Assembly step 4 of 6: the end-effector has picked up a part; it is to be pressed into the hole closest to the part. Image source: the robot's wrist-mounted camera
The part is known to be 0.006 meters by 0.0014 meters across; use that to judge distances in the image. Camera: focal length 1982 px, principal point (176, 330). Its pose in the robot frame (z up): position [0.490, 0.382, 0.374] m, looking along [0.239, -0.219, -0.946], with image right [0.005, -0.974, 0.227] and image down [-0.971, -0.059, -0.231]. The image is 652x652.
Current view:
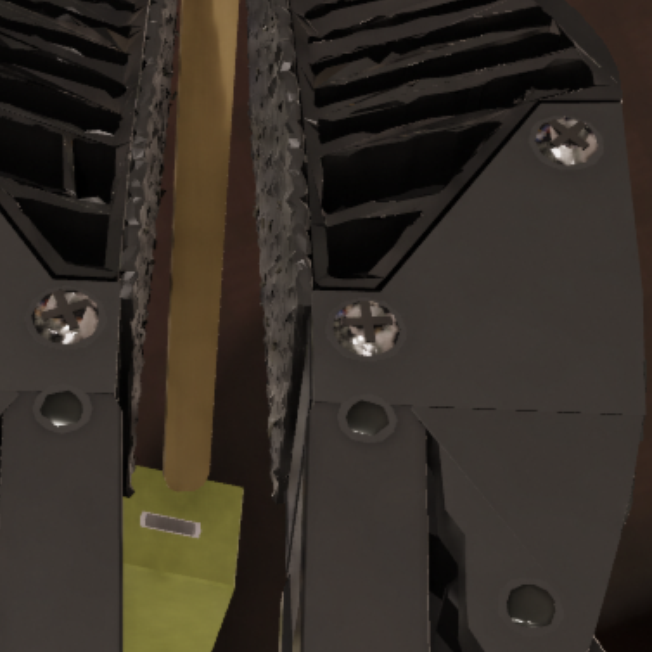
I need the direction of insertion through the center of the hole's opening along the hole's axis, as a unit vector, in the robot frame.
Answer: [-0.50, 0.00, -0.86]
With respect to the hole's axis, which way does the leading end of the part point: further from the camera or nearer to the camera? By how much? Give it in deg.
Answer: Further, 0.1 degrees
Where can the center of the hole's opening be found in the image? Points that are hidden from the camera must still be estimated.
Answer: (170, 524)
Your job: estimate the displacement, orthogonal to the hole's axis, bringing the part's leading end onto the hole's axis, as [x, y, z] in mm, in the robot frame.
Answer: [0.3, 0.3, -0.2]
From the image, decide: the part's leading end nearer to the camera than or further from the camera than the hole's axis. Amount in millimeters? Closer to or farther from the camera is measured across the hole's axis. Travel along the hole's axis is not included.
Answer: 0 mm
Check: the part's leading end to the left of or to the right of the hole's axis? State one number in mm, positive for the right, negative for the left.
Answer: 0
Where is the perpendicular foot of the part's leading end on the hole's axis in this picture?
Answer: (183, 485)
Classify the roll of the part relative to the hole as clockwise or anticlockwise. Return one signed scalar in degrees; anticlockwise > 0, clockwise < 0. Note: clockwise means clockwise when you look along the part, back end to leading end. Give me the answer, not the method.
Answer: +13.9
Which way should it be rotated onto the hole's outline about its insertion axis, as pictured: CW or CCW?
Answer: CW
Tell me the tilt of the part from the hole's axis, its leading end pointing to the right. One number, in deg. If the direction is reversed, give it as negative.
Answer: +9.9
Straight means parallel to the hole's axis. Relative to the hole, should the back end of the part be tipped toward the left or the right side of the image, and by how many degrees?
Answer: Toward the right side, 9.9 degrees
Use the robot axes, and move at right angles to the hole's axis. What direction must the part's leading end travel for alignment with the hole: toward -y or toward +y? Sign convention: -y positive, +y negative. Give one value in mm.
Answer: 0
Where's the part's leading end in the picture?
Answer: (185, 487)
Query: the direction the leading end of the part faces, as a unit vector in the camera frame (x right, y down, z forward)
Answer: [-0.03, 0.73, 0.68]
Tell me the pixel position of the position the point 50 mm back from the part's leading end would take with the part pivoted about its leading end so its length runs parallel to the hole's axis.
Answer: (277, 197)
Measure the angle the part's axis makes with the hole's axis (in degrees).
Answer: 9.9 degrees
